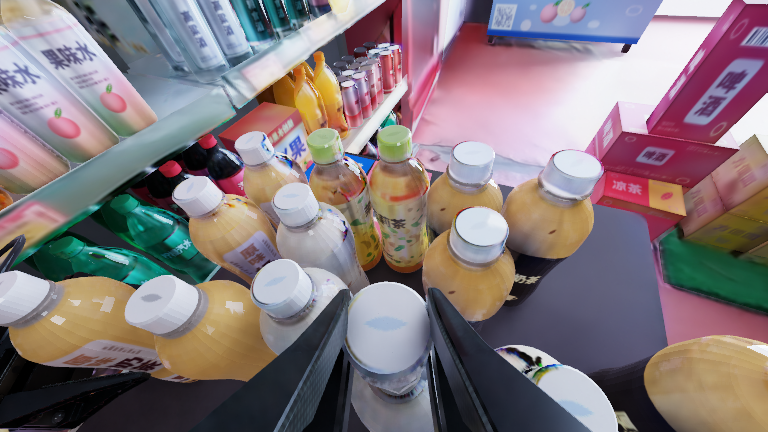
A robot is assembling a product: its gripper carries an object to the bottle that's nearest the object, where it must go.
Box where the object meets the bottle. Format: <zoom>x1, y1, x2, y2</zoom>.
<zoom>300, 262, 470, 432</zoom>
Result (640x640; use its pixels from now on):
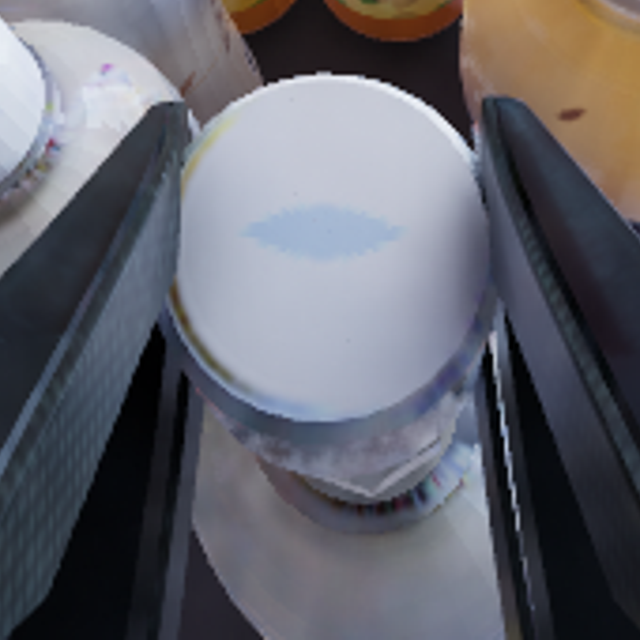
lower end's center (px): (335, 293)
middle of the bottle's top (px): (355, 363)
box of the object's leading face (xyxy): [182, 143, 491, 478]
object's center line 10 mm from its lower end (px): (328, 262)
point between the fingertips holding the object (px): (329, 155)
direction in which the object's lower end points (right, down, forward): [0.07, 0.65, 0.76]
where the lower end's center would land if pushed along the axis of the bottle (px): (350, 350)
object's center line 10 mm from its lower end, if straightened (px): (328, 268)
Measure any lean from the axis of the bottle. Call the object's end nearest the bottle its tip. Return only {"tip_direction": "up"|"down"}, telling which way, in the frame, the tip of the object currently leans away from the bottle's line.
{"tip_direction": "down"}
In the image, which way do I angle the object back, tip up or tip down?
Tip up
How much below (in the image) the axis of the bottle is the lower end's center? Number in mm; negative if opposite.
-1.5
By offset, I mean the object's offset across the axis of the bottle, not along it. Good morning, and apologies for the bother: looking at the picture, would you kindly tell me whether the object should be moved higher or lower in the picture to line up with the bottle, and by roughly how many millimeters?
Lower, by 1.5 mm
